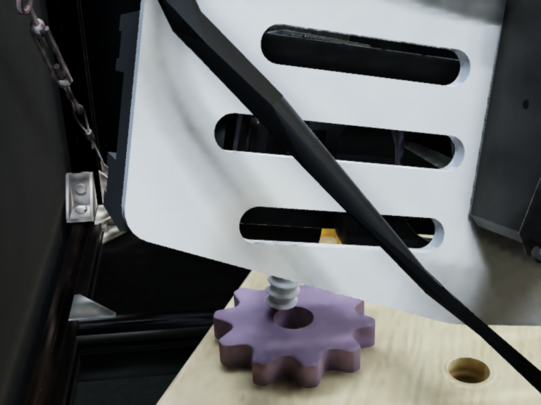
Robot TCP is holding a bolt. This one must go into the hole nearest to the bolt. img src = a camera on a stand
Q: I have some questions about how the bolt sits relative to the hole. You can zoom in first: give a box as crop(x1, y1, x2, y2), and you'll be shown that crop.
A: crop(230, 260, 350, 380)
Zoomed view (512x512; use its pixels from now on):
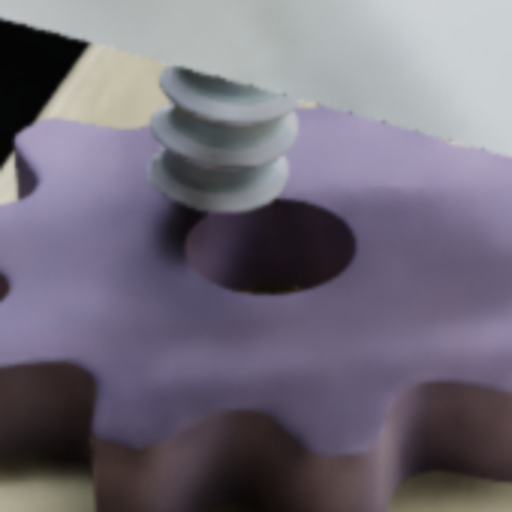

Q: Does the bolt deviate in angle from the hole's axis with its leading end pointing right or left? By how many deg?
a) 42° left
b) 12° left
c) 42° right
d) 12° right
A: b

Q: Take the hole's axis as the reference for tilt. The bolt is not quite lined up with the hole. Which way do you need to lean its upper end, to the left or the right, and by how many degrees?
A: To the left, 12°

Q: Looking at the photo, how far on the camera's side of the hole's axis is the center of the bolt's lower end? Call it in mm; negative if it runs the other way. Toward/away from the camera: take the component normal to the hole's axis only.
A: -3.2

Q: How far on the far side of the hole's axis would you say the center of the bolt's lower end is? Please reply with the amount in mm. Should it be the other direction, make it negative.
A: 3.2

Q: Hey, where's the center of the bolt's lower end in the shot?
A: (214, 184)

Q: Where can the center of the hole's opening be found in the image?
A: (270, 244)

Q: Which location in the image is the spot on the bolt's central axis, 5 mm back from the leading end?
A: (226, 129)

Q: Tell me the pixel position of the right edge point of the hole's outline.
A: (356, 242)

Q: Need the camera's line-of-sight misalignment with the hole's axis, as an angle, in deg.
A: 56°

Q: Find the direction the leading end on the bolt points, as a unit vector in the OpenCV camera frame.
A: [-0.17, 0.90, 0.40]

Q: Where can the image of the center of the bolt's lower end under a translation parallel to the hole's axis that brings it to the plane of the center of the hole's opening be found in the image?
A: (216, 223)
